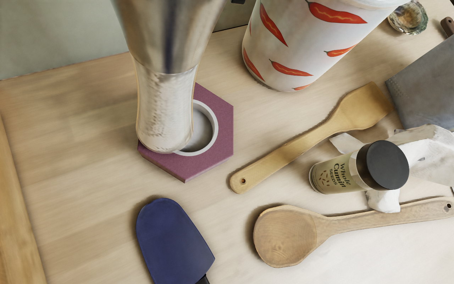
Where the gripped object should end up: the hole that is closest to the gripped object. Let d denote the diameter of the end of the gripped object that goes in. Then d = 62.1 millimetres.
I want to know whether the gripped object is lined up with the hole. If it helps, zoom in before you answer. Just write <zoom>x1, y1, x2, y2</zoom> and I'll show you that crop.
<zoom>80, 0, 310, 230</zoom>
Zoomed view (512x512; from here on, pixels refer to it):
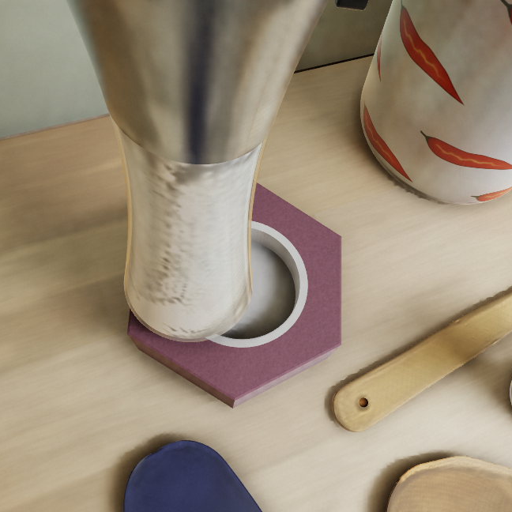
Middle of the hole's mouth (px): [241, 281]
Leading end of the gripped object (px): [190, 283]
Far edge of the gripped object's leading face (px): [190, 229]
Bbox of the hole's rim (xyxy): [180, 227, 300, 339]
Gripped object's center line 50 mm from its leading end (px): [191, 233]
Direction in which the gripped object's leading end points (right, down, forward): [-0.24, 0.36, 0.90]
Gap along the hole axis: 10.3 mm
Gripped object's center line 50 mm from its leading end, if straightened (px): [184, 244]
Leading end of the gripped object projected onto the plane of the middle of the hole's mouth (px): [191, 290]
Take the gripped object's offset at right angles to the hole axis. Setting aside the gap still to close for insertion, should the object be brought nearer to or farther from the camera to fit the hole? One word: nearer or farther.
farther
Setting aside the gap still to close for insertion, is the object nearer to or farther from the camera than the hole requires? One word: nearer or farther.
nearer
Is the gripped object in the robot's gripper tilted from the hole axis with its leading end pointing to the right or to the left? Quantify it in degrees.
Left, 3°
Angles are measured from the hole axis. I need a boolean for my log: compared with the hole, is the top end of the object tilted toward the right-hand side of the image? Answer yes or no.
yes
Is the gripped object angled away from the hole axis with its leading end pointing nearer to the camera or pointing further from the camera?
Nearer
